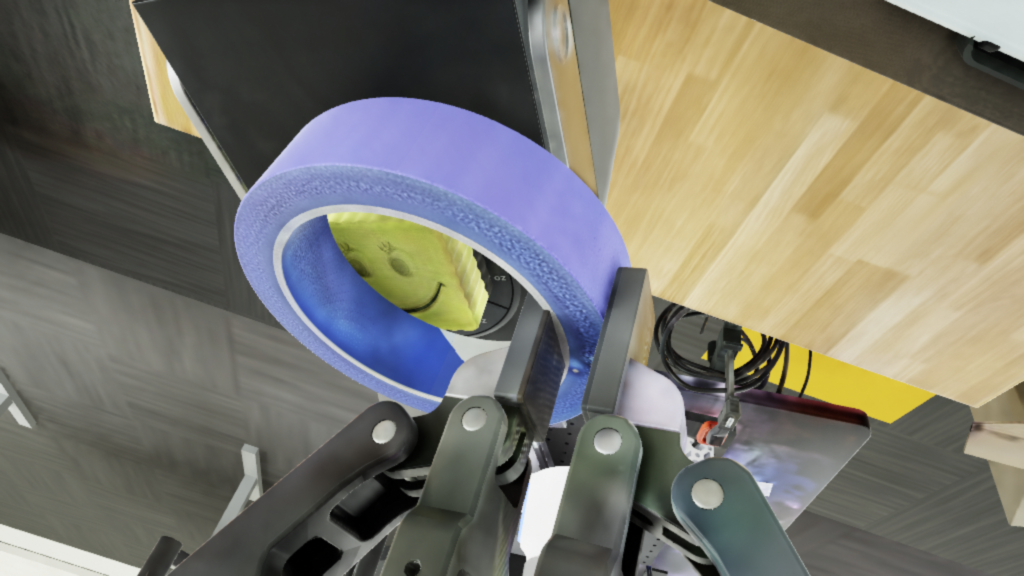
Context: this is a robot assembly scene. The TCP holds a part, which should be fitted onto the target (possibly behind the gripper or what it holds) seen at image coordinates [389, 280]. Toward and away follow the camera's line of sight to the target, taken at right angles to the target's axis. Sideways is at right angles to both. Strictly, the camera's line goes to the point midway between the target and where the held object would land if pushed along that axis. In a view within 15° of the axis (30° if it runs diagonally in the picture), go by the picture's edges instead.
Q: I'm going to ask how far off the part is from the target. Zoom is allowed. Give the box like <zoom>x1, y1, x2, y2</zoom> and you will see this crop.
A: <zoom>240, 0, 800, 560</zoom>
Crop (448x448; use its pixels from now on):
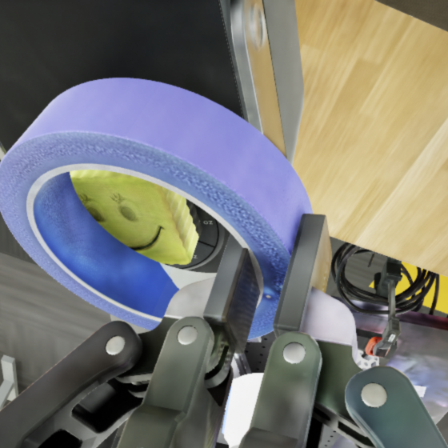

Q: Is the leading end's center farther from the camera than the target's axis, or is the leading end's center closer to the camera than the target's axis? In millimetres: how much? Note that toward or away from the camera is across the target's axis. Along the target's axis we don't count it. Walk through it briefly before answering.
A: Leading end at (169, 205), target at (119, 224)
Gap along the axis ≈ 8.5 mm
Pushed straight on, it lands at (175, 190)
Its miss has a component of 54.4 px closer to the camera
Scale that way ≈ 1.71 px/mm
Offset = 54.4 / 1.71 = 31.8 mm
Final answer: closer, 31.8 mm

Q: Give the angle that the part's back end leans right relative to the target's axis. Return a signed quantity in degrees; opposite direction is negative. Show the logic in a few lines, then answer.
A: Leading end at (169, 205)
20 mm back along its center line: (147, 248)
If it were straight, that would be at (152, 247)
The difference has a component of 3.4 px left
At about 3.06 px/mm, that's 3.4 / 3.06 = 1.1 mm
Its back end leans asin(1.1 / 20) = 3° that way, so its leading end points right
Final answer: -3

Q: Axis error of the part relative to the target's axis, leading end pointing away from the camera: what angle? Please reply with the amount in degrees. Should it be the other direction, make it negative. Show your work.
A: If it were straight, the part would be seen about 47° from end-on
It's seen about 53° from end-on
Its back end leans 53 - 47 = 6° farther from the camera, so its leading end points closer to the camera
Final answer: -6

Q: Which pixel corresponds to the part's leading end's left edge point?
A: (34, 136)

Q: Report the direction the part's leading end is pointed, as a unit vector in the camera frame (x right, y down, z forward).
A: [0.30, -0.74, 0.60]

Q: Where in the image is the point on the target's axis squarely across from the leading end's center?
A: (111, 239)

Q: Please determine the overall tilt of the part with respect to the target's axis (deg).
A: 7 degrees
